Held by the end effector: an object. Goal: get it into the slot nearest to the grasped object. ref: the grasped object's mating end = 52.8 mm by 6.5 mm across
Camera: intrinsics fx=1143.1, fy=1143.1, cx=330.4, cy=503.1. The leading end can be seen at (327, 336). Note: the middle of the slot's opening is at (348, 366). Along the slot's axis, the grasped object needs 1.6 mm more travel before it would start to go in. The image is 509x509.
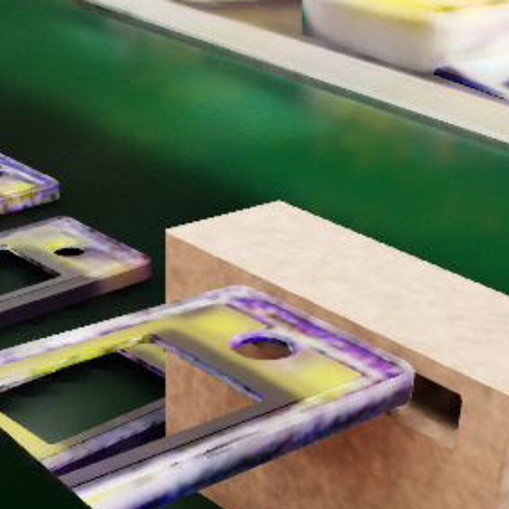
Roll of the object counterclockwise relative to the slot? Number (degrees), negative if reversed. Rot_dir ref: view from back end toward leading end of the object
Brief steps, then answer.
Across its leading end, its midline runs from (326, 351) to (328, 322)
Matched to the slot, that would run from (325, 351) to (328, 322)
So it's rolled about 1° counterclockwise
=> 1
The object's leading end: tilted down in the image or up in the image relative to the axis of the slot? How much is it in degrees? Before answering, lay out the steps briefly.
Leading end at (327, 336)
50 mm back along its center line: (122, 405)
If it were straight, that would be at (126, 411)
The difference has a component of 6.5 px up in the image
At about 5.78 px/mm, that's 6.5 / 5.78 = 1.1 mm
Its back end leans asin(1.1 / 50) = 1° that way, so its leading end points down in the image
=> Down, 1 degree
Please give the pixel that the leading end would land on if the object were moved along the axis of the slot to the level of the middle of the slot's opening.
(332, 334)
